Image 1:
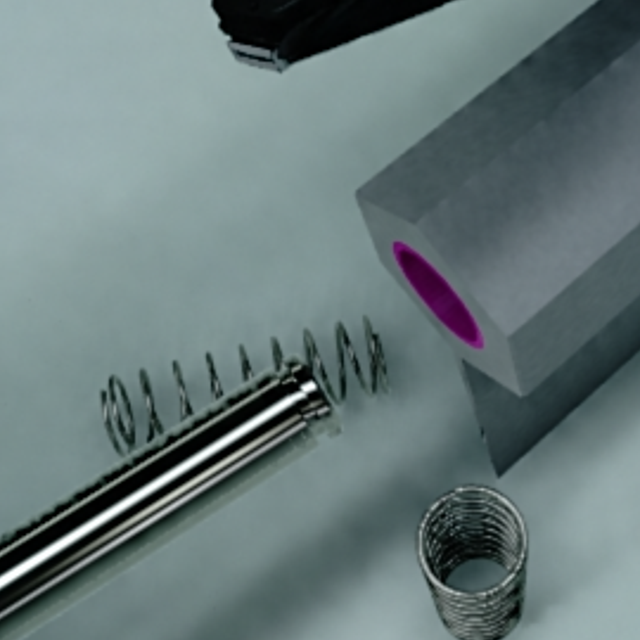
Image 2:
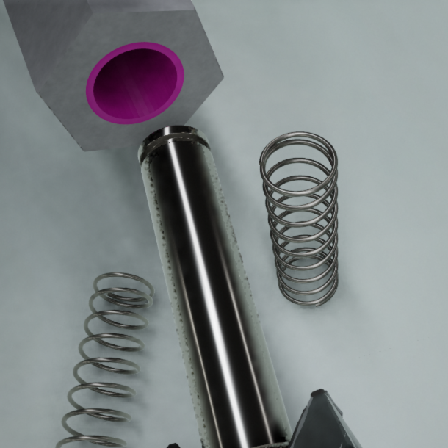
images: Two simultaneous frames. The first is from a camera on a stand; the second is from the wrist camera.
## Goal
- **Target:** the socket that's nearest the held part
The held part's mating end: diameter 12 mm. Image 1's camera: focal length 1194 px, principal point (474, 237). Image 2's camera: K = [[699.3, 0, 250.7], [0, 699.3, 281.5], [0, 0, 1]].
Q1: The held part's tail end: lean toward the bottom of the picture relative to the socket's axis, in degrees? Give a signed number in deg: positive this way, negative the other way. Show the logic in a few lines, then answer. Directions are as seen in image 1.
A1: Leading end at (321, 390)
30 mm back along its center line: (113, 522)
If it were straight, that would be at (130, 550)
The difference has a component of 32.9 px toward the top of the picture
At about 8.17 px/mm, that's 32.9 / 8.17 = 4.0 mm
Its tail end leans asin(4.0 / 30) = 8° that way, so its leading end points toward the bottom of the picture
=> -8
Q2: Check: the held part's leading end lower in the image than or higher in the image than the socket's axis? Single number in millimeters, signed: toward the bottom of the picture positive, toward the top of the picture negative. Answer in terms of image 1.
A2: -0.3
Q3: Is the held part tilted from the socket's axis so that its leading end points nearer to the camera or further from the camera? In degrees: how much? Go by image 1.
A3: 4 deg nearer
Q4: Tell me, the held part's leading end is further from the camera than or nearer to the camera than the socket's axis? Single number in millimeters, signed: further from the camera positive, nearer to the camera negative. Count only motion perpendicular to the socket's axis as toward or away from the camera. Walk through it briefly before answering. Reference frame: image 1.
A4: Image 1: leading end at (321, 390), socket at (437, 295)
Image 2: leading end at (172, 148), socket at (136, 85)
Let g be the gap along the axis, d the offset away from image 1's camera, and s the offset downward in image 1
s ≈ -0.3 mm
In image 1 it looks 19.1 mm out along the axis: 0.98 g + 0.22 d = 19.1
In image 2 it looks 11.5 mm out along the axis: 0.68 g + 0.67 d + 0.3 s = 11.5
Solving: g = 20.2 mm, d = -3.2 mm
=> -3.2
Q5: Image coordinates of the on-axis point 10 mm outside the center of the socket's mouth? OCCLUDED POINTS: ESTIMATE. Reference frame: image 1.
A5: (381, 343)
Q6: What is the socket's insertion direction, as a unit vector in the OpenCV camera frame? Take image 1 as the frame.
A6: [0.74, -0.61, 0.27]
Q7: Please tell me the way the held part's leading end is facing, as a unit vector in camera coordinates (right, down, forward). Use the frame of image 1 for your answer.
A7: [0.83, -0.52, 0.20]
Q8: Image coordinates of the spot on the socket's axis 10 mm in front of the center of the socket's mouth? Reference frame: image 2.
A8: (153, 121)
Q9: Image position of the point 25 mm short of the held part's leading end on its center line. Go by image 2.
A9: (204, 273)
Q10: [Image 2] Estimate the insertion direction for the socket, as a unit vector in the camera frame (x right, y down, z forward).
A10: [-0.38, -0.79, 0.48]
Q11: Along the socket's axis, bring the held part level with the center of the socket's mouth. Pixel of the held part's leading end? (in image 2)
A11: (135, 70)
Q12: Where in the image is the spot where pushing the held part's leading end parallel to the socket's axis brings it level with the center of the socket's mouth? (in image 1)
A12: (440, 290)
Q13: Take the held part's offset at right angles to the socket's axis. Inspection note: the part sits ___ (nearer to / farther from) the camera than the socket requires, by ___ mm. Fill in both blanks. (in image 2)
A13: Nearer to, 3.3 mm
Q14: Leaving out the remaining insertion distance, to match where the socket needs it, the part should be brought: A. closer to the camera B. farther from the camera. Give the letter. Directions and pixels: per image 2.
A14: B
